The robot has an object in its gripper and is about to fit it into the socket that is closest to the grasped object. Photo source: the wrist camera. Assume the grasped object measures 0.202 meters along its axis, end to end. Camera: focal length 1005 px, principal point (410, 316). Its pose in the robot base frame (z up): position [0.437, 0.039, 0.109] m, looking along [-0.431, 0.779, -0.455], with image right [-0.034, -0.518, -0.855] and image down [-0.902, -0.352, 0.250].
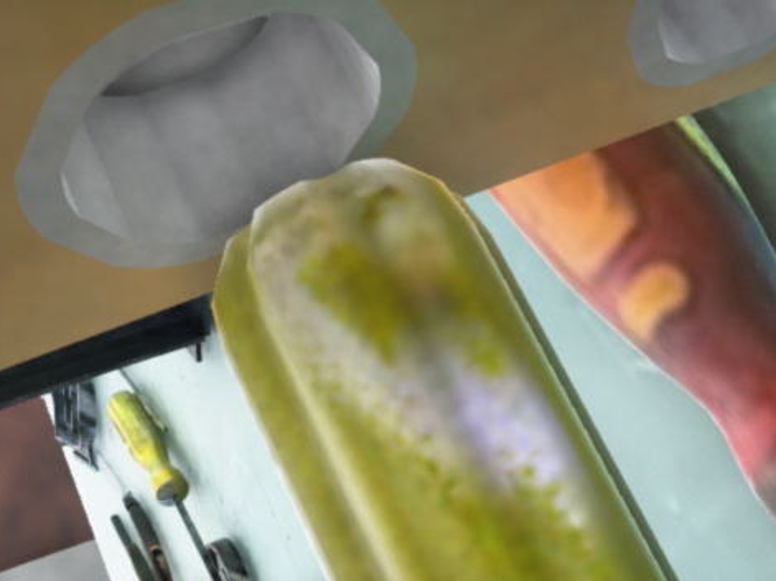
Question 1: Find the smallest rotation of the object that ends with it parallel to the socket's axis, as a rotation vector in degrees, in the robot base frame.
[-3, 2, 8]
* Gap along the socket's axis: 5.4 mm
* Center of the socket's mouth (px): (229, 141)
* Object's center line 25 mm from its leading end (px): (490, 557)
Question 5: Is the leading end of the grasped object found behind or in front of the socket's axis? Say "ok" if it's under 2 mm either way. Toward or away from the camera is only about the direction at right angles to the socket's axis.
Behind
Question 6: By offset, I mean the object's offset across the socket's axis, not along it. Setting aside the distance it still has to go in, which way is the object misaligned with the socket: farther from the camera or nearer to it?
Farther
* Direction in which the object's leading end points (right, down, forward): [-0.45, -0.87, 0.23]
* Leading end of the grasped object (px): (317, 215)
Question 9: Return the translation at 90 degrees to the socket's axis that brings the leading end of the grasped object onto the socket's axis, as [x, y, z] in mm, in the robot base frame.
[2.0, -1.4, 4.5]
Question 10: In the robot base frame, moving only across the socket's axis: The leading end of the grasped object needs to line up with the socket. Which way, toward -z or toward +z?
+z
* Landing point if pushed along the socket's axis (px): (286, 153)
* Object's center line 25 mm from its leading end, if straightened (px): (492, 552)
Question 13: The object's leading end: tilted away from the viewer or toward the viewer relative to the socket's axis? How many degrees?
Toward, 9 degrees
